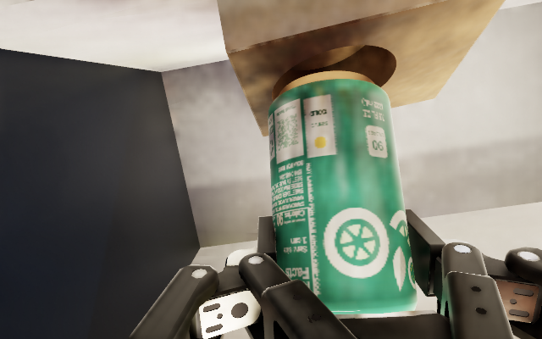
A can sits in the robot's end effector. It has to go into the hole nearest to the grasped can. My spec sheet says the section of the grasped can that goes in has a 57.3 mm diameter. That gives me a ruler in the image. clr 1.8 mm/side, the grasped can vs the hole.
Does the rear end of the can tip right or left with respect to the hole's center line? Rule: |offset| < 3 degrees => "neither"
Left
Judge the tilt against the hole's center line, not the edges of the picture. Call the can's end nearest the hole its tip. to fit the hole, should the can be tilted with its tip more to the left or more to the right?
left
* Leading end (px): (325, 94)
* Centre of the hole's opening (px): (333, 84)
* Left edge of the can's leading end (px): (279, 102)
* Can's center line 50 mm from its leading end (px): (334, 195)
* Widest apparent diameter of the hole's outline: 130 px
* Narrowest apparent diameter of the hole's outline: 58 px
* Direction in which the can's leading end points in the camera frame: [-0.04, -0.97, 0.26]
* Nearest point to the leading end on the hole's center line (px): (335, 92)
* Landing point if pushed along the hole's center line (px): (323, 86)
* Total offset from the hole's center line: 4.6 mm
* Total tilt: 8 degrees
